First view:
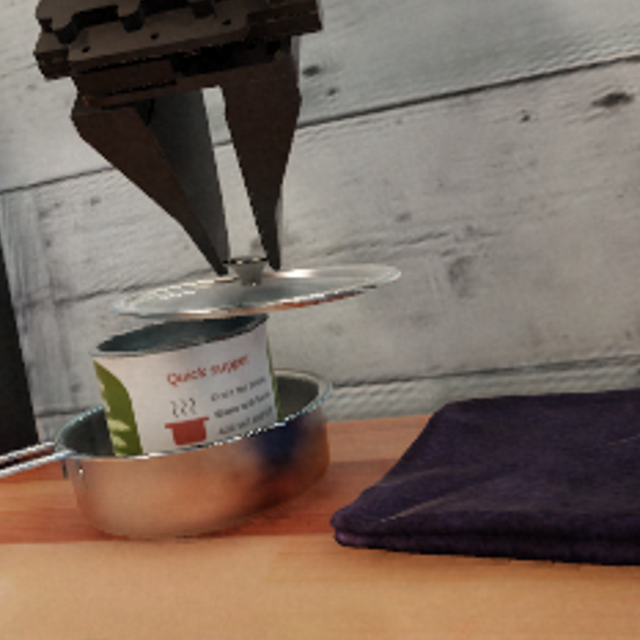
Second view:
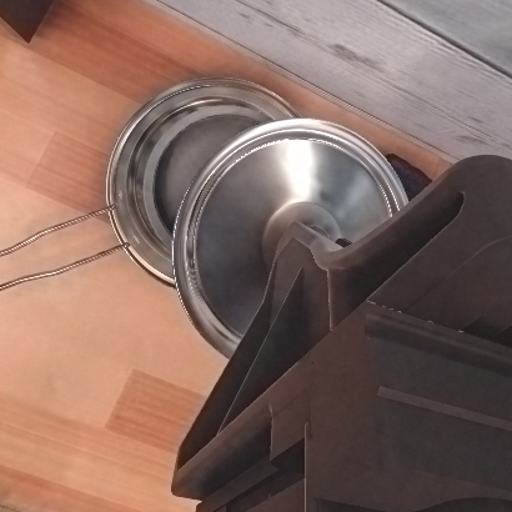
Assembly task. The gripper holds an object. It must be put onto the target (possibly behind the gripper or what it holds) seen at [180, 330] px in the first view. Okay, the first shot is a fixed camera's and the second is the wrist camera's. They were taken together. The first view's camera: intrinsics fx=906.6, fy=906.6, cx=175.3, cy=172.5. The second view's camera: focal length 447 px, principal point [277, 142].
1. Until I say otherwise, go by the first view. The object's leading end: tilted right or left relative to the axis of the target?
left

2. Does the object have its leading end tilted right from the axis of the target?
no

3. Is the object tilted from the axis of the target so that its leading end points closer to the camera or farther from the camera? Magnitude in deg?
0.6 degrees closer

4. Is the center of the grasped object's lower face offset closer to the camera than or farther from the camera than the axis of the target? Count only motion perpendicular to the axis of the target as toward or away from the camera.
closer

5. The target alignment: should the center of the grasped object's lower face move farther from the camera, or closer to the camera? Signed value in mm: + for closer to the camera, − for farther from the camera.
-18.5

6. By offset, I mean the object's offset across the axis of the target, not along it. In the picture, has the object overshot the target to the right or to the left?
It has overshot to the right.

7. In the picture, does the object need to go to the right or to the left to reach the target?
It needs to go to the left.

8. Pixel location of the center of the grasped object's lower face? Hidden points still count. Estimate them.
[253, 297]

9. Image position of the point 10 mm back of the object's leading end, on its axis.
[249, 267]

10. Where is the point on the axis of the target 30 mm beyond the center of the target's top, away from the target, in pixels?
[164, 246]

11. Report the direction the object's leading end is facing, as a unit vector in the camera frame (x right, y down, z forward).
[0.13, 0.99, -0.03]

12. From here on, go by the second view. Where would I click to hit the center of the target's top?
[231, 189]

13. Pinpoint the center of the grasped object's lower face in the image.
[299, 242]

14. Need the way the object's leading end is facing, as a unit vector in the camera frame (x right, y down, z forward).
[-0.26, 0.04, 0.96]

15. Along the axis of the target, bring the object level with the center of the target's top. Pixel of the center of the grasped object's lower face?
[294, 238]

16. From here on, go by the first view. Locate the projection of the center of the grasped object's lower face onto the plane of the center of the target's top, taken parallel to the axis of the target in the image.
[258, 323]
